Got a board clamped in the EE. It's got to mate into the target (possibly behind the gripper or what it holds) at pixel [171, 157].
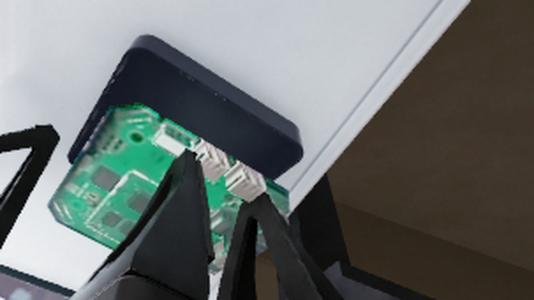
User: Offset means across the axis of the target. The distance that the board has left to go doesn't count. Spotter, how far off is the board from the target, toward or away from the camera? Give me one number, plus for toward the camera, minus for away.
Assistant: -7 mm
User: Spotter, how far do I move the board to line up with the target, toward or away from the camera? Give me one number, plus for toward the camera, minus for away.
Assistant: +7 mm
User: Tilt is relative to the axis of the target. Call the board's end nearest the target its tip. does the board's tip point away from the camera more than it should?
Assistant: yes
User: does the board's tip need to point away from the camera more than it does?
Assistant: no
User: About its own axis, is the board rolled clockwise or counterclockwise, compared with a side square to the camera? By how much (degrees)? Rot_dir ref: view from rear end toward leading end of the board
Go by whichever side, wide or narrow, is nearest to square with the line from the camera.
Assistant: clockwise, 24 degrees
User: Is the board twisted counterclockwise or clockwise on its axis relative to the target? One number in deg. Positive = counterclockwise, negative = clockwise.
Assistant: -1
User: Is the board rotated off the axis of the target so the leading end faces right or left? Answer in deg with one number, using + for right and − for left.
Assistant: -4
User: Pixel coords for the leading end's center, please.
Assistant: (159, 206)
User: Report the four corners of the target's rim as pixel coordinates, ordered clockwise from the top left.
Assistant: (133, 42), (309, 152), (197, 236), (65, 161)
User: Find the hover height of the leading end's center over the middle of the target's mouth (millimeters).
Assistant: 30 mm
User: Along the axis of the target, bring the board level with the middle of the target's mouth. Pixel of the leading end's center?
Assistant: (170, 166)
